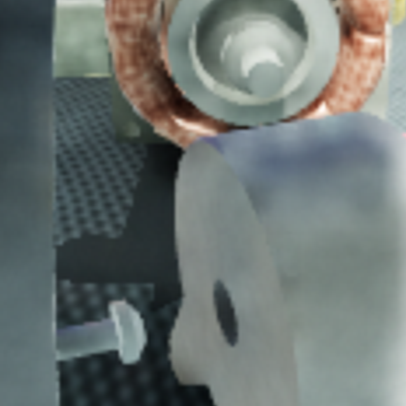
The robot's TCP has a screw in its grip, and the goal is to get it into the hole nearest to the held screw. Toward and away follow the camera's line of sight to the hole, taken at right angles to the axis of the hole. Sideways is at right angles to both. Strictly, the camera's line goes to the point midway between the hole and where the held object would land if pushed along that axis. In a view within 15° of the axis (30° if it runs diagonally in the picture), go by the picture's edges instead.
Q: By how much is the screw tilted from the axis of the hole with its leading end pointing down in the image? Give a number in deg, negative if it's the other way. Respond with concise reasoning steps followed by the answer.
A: Leading end at (141, 328)
10 mm back along its center line: (48, 346)
If it were straight, that would be at (48, 346)
The difference has a component of 0.6 px down in the image
At about 9.51 px/mm, that's 0.6 / 9.51 = 0.1 mm
Its back end leans asin(0.1 / 10) = 1° that way, so its leading end points up in the image
=> -1
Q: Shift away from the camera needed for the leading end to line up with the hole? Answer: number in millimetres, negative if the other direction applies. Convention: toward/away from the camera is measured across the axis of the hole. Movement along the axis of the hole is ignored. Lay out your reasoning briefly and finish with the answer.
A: Leading end at (141, 328), hole at (225, 313)
Gap along the axis ≈ 10.1 mm
Pushed straight in, it lands at (231, 308)
Its miss has a component of 7.2 px toward the camera
Scale that way ≈ 2.4 px/mm
Offset = 7.2 / 2.4 = 3.0 mm
=> +3.0
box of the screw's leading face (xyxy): [133, 298, 149, 357]
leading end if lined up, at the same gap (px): (138, 332)
